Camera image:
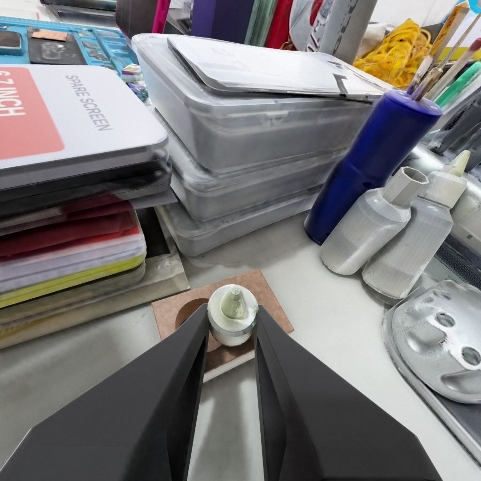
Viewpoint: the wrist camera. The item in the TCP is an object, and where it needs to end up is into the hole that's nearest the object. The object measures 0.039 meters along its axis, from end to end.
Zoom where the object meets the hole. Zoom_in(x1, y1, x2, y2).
zoom_in(140, 250, 330, 440)
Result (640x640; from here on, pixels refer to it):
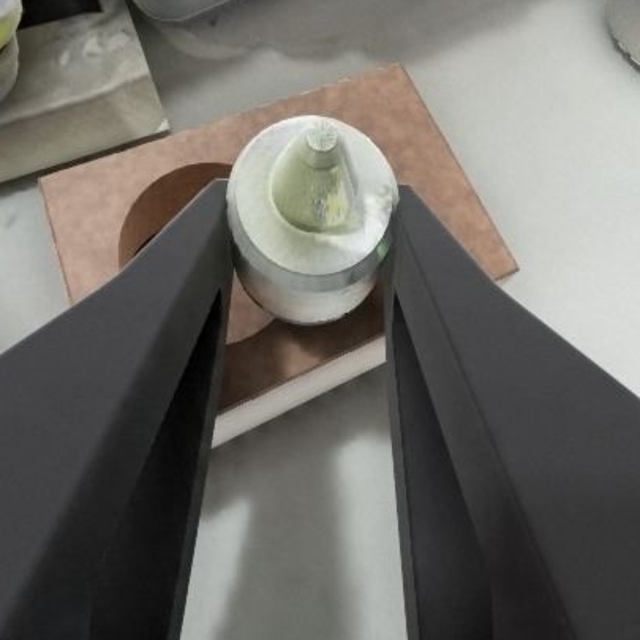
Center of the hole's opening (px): (211, 248)
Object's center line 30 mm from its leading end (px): (312, 164)
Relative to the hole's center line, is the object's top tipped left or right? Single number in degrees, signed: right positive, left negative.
-7
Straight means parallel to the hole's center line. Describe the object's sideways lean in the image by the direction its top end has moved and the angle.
Left, 7°
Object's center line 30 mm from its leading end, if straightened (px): (348, 154)
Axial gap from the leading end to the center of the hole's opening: 7.3 mm
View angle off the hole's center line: 20°
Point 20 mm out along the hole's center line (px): (222, 195)
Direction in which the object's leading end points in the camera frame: [-0.06, 0.59, 0.80]
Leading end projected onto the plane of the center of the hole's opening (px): (298, 261)
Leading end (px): (306, 244)
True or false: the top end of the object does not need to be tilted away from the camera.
False
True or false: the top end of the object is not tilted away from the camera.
True
